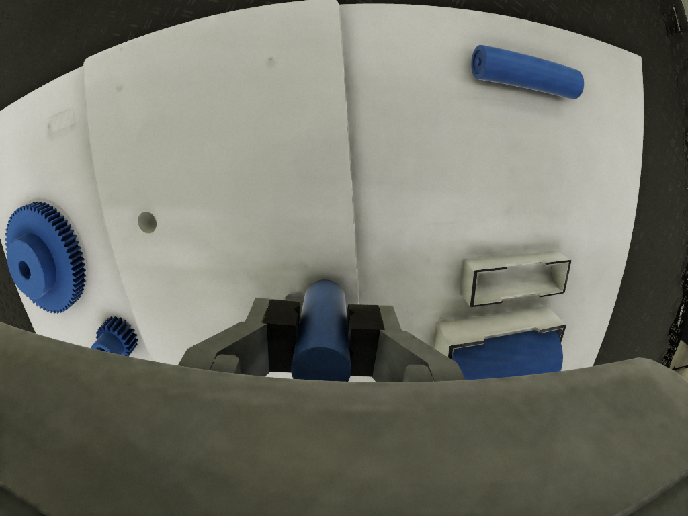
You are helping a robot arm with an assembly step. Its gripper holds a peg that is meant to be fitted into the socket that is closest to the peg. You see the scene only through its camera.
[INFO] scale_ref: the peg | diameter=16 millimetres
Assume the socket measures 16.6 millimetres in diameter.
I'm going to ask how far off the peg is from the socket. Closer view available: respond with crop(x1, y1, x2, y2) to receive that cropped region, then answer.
crop(200, 210, 400, 410)
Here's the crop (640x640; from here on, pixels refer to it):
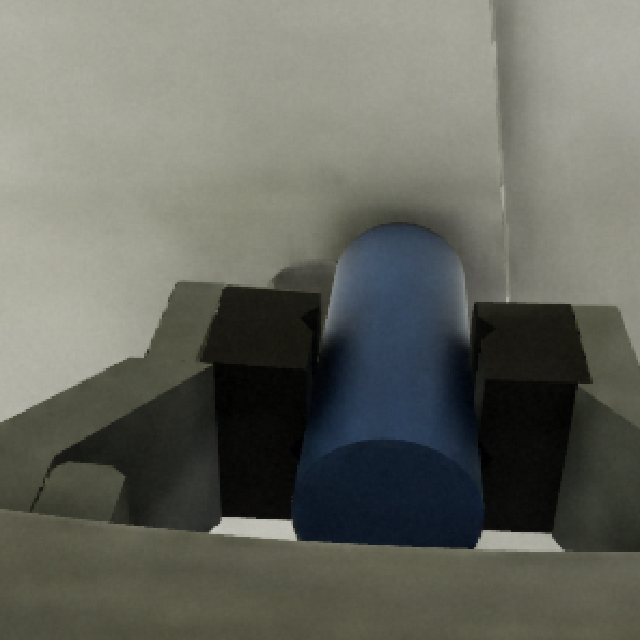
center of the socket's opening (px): [322, 319]
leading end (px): [399, 281]
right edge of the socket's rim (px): [388, 324]
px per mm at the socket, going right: 7.8
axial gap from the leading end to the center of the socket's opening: 2 mm
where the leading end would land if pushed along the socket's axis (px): [400, 275]
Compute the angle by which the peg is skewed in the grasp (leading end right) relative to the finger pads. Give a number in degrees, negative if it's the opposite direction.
0.7
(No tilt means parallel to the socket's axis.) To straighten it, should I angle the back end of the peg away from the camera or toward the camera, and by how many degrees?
Away from the camera, 4.4 degrees
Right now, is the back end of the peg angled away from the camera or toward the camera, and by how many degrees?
Toward the camera, 4.4 degrees
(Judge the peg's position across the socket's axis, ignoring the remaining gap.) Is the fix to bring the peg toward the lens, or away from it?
Away from the lens, 7 mm.
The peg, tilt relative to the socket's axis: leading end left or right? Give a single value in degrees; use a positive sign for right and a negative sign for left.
1.4
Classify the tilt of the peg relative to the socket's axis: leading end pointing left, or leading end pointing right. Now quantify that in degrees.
right, 1.4°
